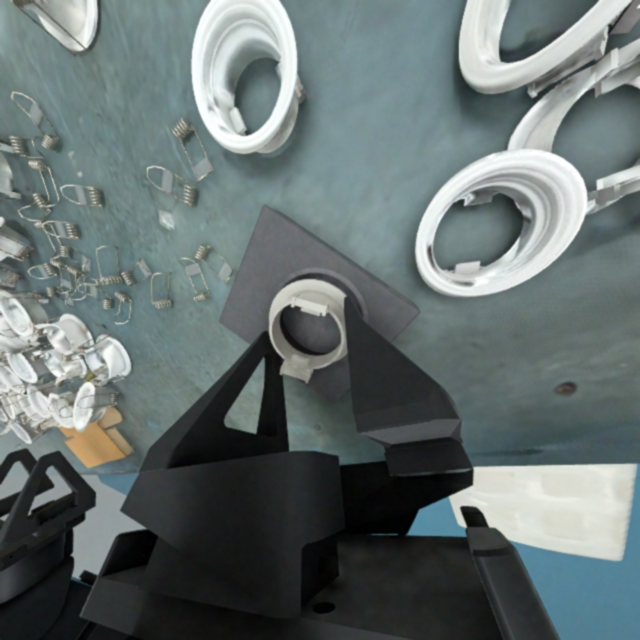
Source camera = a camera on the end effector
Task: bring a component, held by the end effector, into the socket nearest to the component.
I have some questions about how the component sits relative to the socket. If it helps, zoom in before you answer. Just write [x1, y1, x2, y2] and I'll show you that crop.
[250, 220, 420, 390]
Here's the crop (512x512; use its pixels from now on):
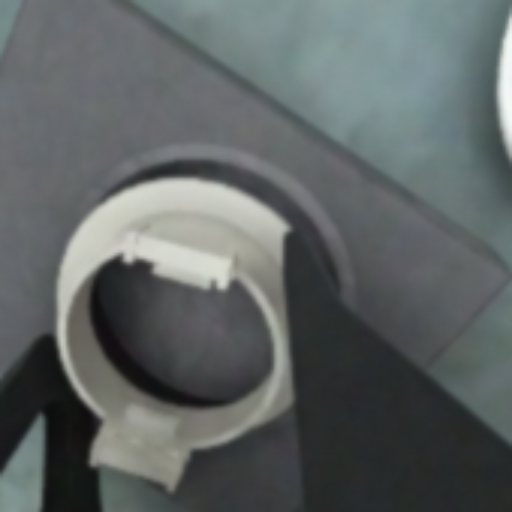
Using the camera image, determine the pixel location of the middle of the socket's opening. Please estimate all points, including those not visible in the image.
(197, 303)
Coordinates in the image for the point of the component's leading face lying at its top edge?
(184, 177)
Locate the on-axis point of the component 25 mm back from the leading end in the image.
(156, 368)
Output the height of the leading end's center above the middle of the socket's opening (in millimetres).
3 mm
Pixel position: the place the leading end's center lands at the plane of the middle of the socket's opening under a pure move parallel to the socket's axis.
(192, 312)
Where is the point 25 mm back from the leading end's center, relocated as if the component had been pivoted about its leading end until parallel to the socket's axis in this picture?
(147, 361)
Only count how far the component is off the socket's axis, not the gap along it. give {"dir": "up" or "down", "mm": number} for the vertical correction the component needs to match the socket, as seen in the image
{"dir": "up", "mm": 2}
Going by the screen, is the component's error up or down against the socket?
The error is down on the screen.
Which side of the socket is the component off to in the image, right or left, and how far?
Left, 1 mm
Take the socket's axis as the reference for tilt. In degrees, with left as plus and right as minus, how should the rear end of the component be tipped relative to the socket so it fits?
+4°
